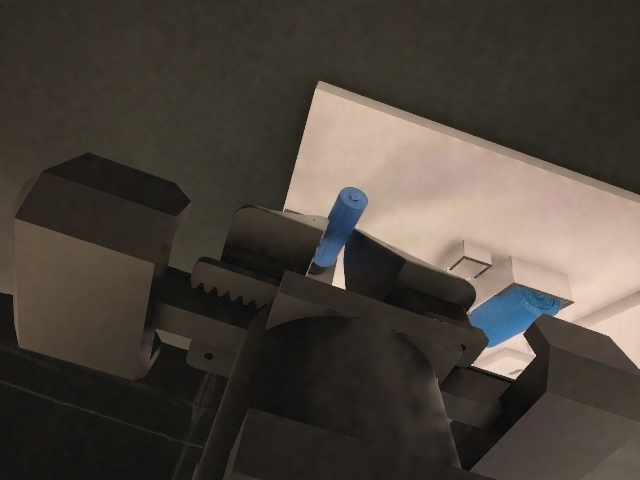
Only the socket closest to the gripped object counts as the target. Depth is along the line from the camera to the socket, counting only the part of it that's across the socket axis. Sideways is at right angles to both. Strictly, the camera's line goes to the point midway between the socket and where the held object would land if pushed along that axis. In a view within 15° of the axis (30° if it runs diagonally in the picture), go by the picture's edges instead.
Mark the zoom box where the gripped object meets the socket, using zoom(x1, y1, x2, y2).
zoom(290, 190, 400, 300)
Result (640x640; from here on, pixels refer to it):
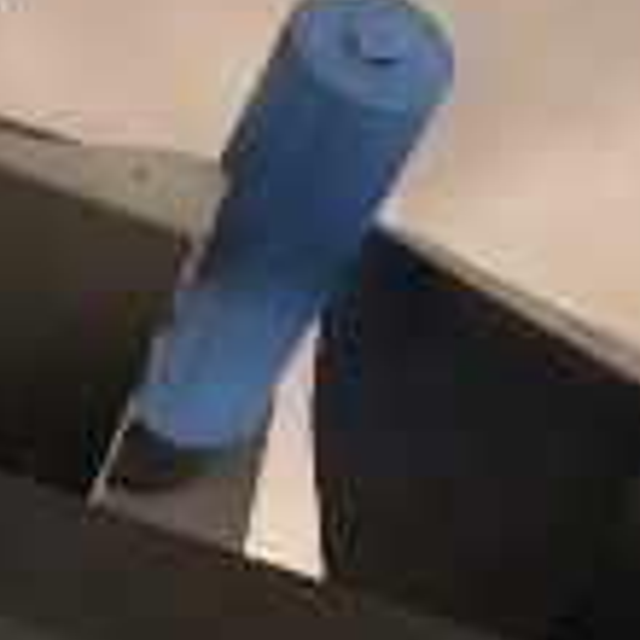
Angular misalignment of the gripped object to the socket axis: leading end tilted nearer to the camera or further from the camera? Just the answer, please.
nearer
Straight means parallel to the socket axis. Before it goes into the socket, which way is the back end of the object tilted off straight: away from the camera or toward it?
The back end is tilted 5° away from the camera.
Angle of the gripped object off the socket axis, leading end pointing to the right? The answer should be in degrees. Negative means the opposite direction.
-1
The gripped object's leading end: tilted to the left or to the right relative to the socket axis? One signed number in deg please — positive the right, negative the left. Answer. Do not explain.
-1
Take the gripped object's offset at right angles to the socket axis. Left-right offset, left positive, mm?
-2.7 mm
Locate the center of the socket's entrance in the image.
(141,423)
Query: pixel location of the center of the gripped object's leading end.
(187,390)
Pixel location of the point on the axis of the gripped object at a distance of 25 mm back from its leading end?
(271,233)
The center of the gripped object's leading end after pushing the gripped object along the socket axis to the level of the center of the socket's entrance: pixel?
(166,432)
